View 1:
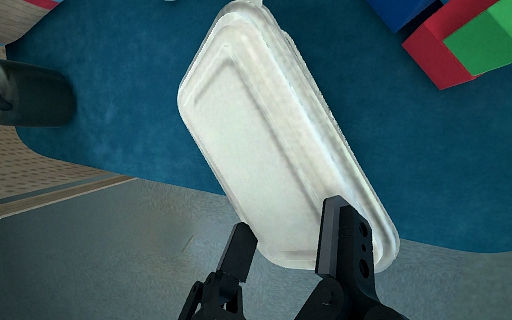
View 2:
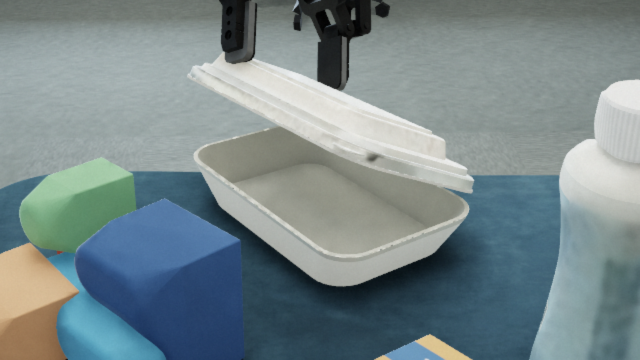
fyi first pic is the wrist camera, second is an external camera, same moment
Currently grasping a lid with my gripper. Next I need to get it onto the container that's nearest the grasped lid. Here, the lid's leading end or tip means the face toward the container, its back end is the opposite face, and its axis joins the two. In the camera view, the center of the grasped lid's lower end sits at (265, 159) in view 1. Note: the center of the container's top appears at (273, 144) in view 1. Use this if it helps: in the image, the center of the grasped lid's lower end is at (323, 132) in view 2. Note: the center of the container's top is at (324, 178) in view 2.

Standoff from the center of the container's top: 29.0 mm

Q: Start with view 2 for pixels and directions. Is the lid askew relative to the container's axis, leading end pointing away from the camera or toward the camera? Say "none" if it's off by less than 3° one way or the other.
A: Toward
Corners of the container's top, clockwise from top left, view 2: (181, 150), (313, 114), (485, 209), (339, 265)
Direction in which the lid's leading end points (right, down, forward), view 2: [-0.35, 0.92, 0.14]
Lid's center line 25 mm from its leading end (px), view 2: (337, 96)

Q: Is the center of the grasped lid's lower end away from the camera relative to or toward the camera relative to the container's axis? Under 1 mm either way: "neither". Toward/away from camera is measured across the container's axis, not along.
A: Away
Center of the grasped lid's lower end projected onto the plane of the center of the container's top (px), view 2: (323, 172)
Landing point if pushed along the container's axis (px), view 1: (272, 154)

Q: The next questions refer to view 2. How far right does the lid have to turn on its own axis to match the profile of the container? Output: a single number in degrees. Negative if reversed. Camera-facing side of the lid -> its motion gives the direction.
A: 0

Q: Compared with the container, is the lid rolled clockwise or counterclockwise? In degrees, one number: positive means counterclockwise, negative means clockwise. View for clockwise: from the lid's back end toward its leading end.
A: 0
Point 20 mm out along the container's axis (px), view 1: (268, 146)
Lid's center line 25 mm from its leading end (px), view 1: (244, 171)

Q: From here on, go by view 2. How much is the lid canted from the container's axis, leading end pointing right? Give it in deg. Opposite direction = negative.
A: -20

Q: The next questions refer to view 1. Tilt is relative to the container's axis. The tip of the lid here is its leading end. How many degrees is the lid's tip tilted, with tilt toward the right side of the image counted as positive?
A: 22°
